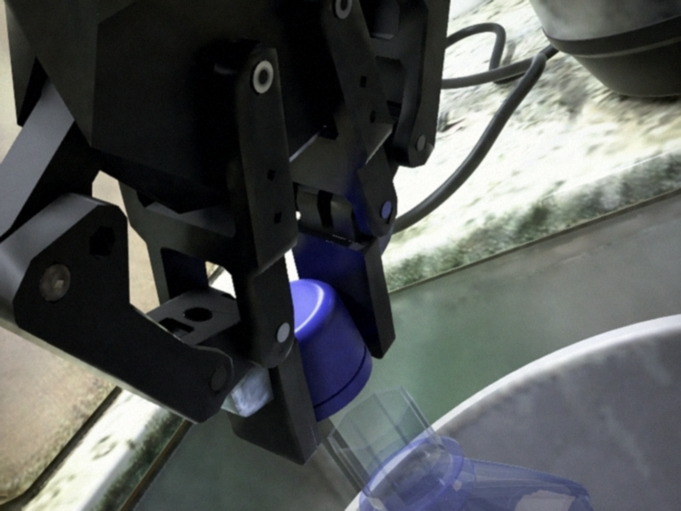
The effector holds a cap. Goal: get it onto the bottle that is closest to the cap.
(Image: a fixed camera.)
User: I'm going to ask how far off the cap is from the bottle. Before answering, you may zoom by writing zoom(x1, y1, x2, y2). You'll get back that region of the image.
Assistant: zoom(200, 261, 450, 511)
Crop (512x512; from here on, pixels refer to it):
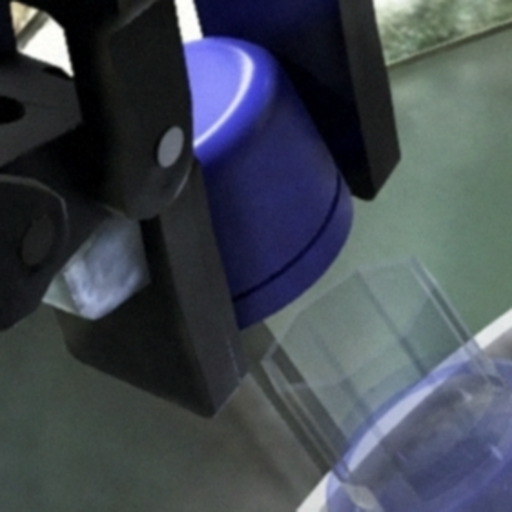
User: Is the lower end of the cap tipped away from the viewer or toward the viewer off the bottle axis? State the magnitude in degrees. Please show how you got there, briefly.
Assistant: If it were straight, the cap would be seen about 67° from end-on
It's seen about 56° from end-on
Its upper end leans 67 - 56 = 11° toward the viewer, so its lower end points away from the viewer
=> 11° away
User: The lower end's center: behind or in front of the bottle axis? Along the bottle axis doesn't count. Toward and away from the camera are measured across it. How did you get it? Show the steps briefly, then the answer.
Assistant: Lower end at [233, 248], bottle at [347, 322]
Gap along the axis ≈ 19.7 mm
Pushed straight on, it lands at [317, 367]
Its miss has a component of 19.3 px toward the viewer
Scale that way ≈ 3.58 px/mm
Offset = 19.3 / 3.58 = 5.4 mm
=> in front
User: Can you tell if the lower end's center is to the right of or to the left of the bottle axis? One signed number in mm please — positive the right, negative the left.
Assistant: -6.4
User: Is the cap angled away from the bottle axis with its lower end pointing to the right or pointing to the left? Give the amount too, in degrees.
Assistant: 5° left
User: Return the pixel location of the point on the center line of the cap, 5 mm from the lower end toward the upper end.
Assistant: [216, 218]
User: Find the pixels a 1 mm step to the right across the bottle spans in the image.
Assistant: 7.8
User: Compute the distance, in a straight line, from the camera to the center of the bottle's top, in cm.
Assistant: 25.4 cm
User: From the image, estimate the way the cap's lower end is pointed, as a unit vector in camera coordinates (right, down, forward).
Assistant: [0.39, 0.79, 0.47]
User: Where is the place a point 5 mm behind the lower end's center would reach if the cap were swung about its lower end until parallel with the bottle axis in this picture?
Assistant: [211, 217]
